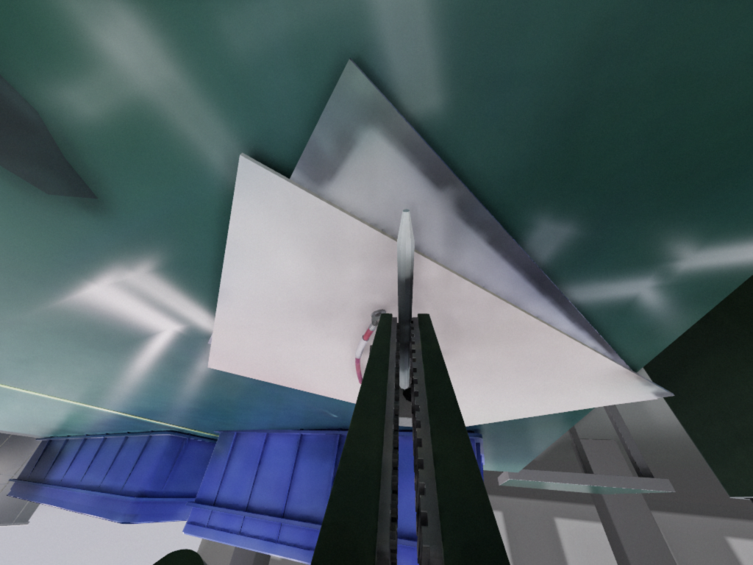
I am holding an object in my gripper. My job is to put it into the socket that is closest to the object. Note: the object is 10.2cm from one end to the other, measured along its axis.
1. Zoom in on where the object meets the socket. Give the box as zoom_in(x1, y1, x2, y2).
zoom_in(340, 330, 440, 430)
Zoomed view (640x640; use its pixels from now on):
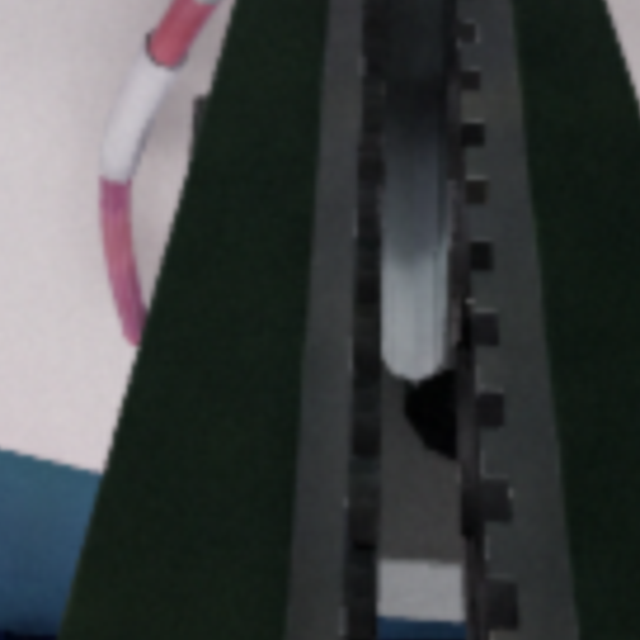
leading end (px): [412, 354]
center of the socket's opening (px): [464, 396]
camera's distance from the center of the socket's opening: 15.3 cm
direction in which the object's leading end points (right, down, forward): [0.07, 0.76, 0.65]
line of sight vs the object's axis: 26 degrees
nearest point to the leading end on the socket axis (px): [469, 363]
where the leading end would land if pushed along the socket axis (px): [410, 387]
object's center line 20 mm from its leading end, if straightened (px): [417, 267]

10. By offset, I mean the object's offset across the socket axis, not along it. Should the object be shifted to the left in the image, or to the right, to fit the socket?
It should be shifted to the right.

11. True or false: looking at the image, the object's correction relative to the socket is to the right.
True

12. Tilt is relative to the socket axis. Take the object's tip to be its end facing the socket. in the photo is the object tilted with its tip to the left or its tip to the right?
right

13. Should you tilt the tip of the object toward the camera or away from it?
away
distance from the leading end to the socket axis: 5.0 mm
